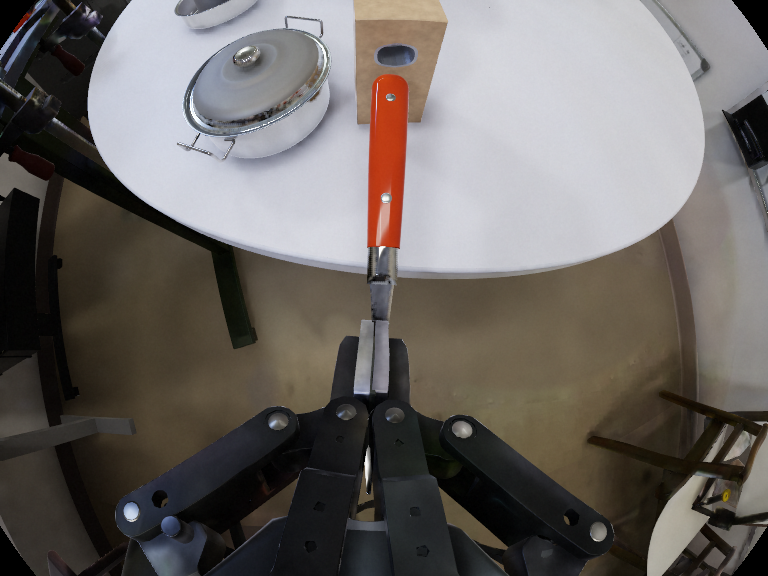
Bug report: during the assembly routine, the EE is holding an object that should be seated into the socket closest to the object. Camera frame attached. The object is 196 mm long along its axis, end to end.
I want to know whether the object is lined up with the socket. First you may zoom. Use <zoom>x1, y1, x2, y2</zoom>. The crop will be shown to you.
<zoom>310, 30, 480, 200</zoom>
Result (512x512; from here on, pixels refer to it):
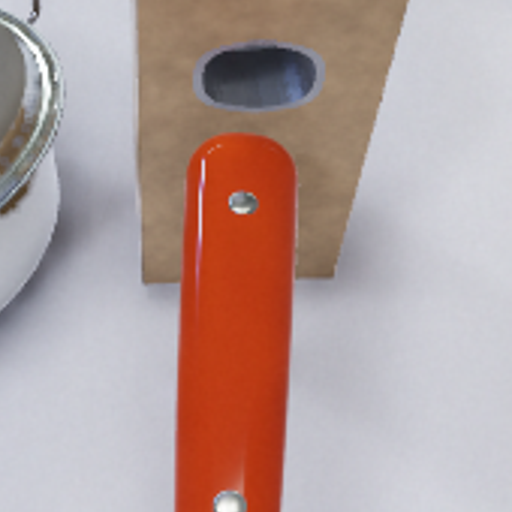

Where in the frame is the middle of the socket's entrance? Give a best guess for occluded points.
[259, 77]

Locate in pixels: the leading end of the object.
[243, 140]

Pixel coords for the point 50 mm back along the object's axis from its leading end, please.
[232, 403]

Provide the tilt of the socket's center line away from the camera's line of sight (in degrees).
41°

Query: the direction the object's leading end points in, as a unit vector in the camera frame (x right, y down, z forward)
[0.04, -1.00, 0.01]

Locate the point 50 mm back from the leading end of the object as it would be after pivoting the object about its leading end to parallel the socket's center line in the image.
[280, 385]

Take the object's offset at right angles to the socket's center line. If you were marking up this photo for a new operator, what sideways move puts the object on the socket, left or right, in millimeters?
Right, 4.4 mm

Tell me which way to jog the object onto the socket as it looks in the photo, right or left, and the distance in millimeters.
Right, 4.4 millimeters

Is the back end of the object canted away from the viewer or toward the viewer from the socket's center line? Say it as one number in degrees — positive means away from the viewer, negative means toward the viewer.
5

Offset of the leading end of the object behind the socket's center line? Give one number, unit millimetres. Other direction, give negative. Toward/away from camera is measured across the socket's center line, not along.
4.0

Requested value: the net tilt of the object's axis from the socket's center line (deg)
10°
